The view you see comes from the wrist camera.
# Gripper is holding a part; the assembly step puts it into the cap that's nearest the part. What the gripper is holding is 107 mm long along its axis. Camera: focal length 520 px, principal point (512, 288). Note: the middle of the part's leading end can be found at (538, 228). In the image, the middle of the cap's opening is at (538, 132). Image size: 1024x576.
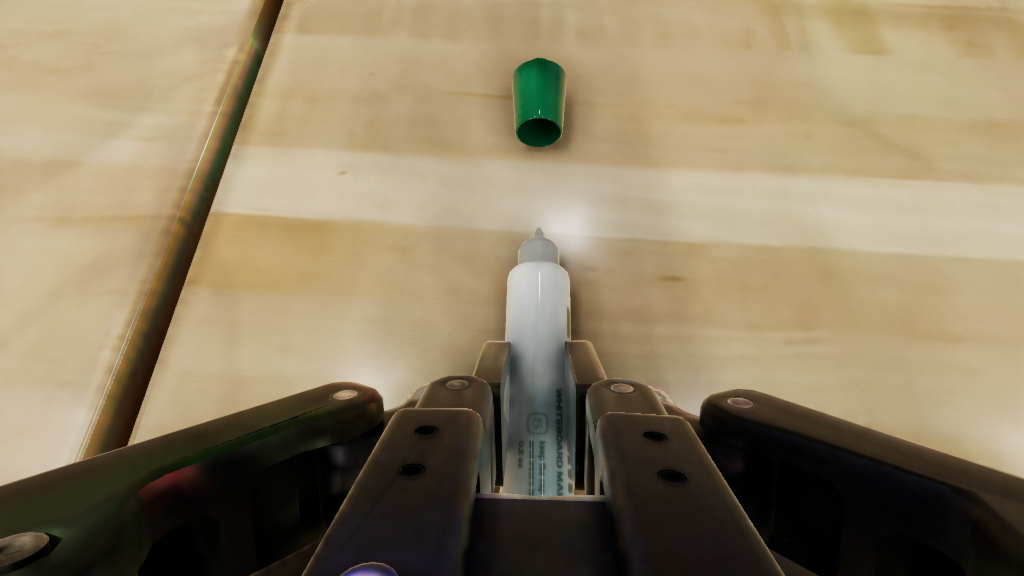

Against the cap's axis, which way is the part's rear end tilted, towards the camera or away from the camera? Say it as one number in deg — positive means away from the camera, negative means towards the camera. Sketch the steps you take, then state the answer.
Leading end at (538, 228)
50 mm back along its center line: (537, 395)
If it were straight, that would be at (537, 397)
The difference has a component of 1.8 px towards the camera
At about 0.71 px/mm, that's 1.8 / 0.71 = 2.5 mm
Its rear end leans asin(2.5 / 50) = 3° that way, so its leading end points away from the camera
=> -3
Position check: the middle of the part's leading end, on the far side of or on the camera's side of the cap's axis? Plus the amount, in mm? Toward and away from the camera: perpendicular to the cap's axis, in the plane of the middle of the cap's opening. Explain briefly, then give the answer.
Leading end at (538, 228), cap at (538, 132)
Gap along the axis ≈ 33.3 mm
Pushed straight in, it lands at (539, 136)
Its miss has a component of 4.1 px away from the camera
Scale that way ≈ 2.03 px/mm
Offset = 4.1 / 2.03 = 2.0 mm
=> 2.0 mm to the far side
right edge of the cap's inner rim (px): (560, 132)
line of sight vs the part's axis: 58°
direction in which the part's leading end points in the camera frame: [0.03, -0.91, 0.42]
